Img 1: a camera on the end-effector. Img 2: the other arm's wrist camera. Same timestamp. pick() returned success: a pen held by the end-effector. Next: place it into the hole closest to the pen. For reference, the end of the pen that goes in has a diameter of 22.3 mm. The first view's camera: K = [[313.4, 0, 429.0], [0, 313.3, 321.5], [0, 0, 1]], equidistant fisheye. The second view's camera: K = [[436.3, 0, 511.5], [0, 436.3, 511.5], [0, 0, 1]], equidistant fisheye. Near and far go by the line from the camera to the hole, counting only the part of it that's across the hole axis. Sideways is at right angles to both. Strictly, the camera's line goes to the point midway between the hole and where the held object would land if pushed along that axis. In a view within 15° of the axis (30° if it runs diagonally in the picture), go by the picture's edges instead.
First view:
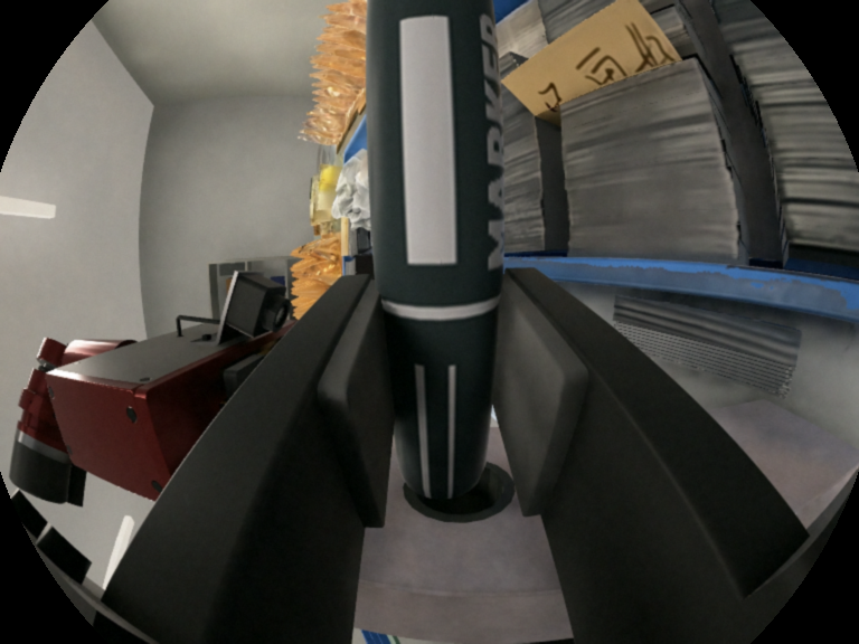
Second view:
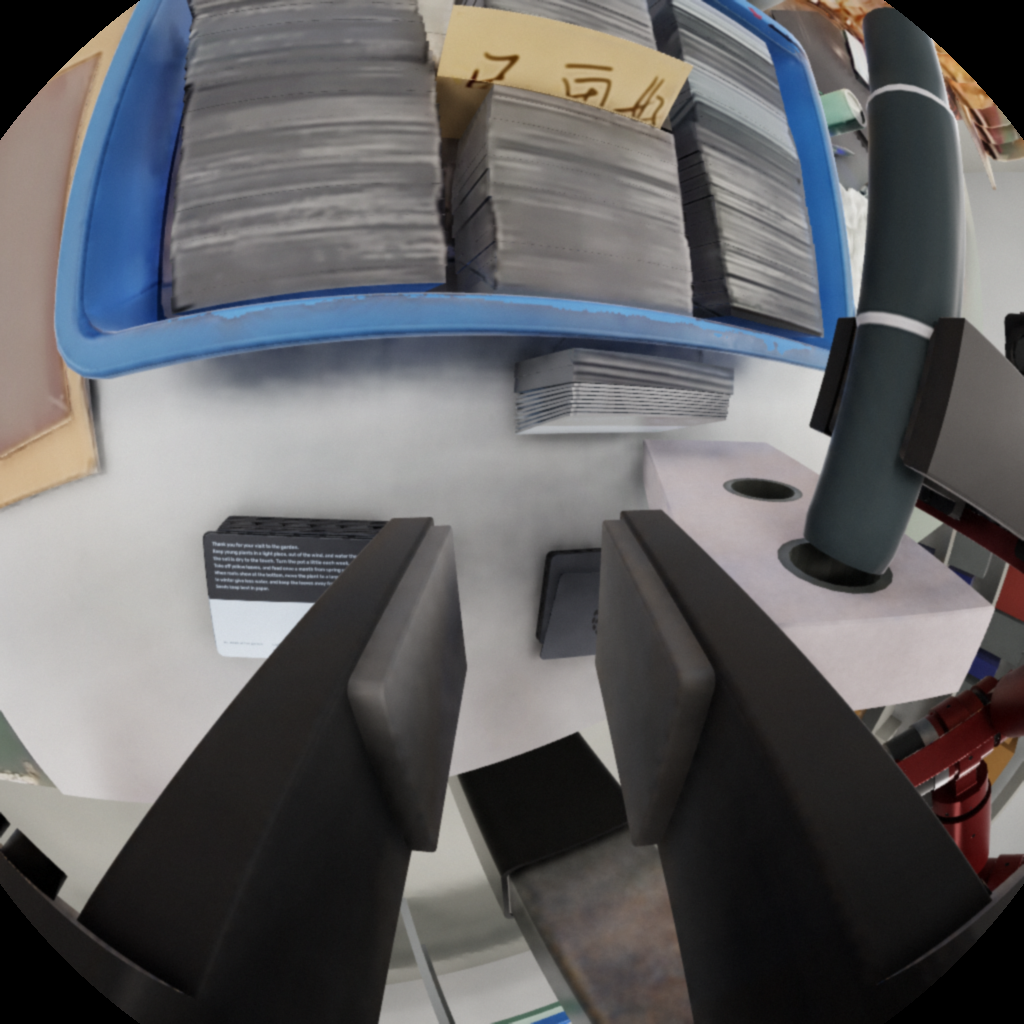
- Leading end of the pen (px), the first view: (441, 467)
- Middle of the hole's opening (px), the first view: (459, 485)
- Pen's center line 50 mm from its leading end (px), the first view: (438, 276)
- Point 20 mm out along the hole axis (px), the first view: (460, 419)
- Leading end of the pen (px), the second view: (843, 551)
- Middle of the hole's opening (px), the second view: (835, 562)
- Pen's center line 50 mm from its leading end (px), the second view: (907, 326)
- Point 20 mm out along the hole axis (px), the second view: (851, 476)
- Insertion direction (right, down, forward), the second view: [0.06, 0.94, 0.32]
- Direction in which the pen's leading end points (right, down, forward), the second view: [-0.19, 0.92, 0.35]
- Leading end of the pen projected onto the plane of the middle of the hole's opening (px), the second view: (839, 571)
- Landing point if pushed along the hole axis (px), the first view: (441, 482)

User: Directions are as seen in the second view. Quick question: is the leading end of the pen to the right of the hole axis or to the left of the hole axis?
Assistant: Right

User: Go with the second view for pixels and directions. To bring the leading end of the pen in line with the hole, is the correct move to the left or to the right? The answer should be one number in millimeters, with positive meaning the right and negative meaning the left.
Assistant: -1.4

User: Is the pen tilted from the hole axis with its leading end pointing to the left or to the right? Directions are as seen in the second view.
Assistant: Left

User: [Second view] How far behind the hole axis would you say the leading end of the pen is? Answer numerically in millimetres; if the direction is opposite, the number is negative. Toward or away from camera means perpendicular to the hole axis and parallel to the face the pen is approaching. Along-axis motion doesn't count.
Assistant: -4.7

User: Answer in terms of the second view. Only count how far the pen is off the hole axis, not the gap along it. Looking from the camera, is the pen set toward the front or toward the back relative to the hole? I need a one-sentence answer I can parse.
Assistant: It is set toward the front.

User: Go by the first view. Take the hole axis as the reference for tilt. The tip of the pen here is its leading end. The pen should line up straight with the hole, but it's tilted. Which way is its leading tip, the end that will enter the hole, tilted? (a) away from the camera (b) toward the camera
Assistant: a

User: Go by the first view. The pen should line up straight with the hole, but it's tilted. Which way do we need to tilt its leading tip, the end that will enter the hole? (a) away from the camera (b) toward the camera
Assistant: b
